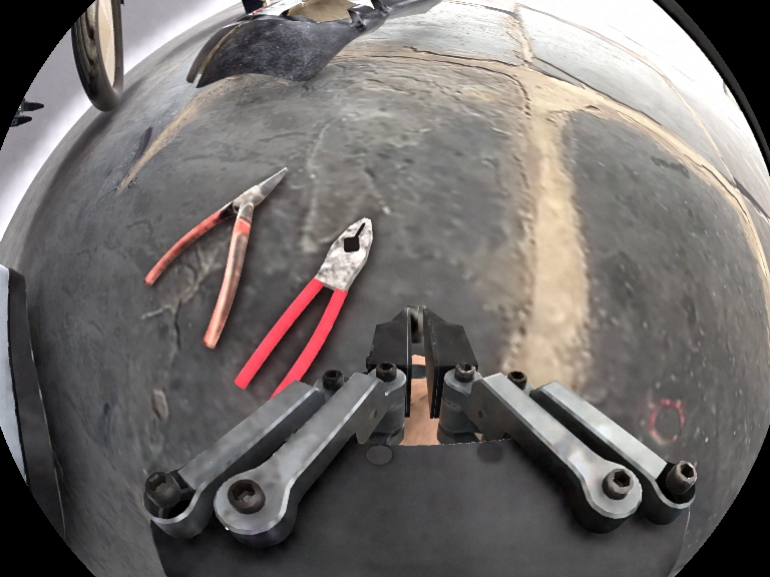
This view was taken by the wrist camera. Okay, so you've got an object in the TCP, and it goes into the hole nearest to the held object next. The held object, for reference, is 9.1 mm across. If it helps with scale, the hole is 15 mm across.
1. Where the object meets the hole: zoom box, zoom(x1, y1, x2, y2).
zoom(360, 290, 470, 400)
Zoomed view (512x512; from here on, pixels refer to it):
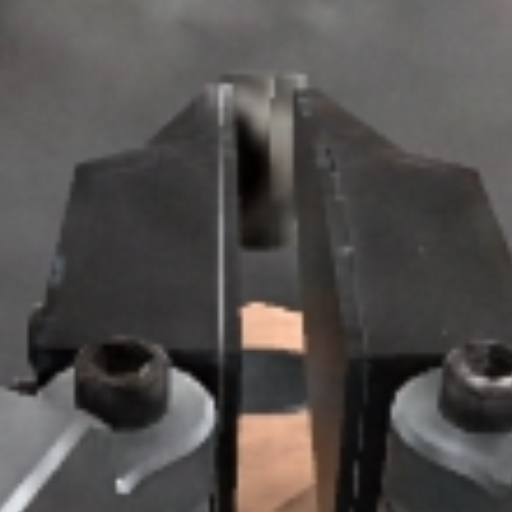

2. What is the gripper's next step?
Swing the object's tail end 9° closer to the camera, pivoting on its leading end. Move the object 2.5 mm closer to the camera. Then slide it straight in.
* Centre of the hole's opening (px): [261, 379]
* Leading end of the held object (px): [259, 242]
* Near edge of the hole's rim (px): [260, 409]
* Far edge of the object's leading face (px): [259, 235]
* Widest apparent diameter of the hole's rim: 138 px
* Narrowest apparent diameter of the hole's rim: 56 px
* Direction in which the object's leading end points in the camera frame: [0.00, 1.00, -0.02]
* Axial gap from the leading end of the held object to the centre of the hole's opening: 14.6 mm
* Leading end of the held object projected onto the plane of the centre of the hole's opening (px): [255, 369]
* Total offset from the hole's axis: 2.6 mm
